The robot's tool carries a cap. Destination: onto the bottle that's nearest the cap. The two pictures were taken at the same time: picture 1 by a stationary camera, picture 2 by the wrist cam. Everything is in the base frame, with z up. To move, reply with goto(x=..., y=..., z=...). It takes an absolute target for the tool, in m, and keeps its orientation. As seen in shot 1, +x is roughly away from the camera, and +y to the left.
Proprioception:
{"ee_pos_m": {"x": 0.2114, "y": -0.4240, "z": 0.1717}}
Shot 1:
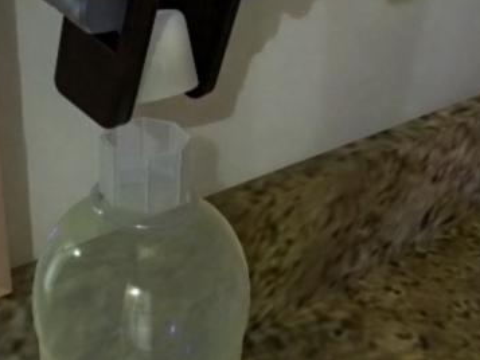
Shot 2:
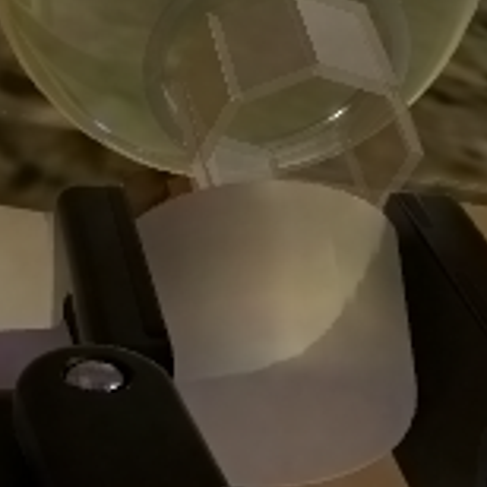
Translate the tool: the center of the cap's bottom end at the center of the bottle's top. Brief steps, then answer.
Now at {"x": 0.2114, "y": -0.4240, "z": 0.1717}
Move by {"x": -0.0086, "y": -0.0016, "z": -0.0077}
x: 0.2114 - 0.0086 = 0.2028
y: -0.4240 - 0.0016 = -0.4256
z: 0.1717 - 0.0077 = 0.1640
Answer: goto(x=0.2028, y=-0.4256, z=0.1640)
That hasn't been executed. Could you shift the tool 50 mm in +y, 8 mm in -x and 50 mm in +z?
goto(x=0.2034, y=-0.3740, z=0.2217)
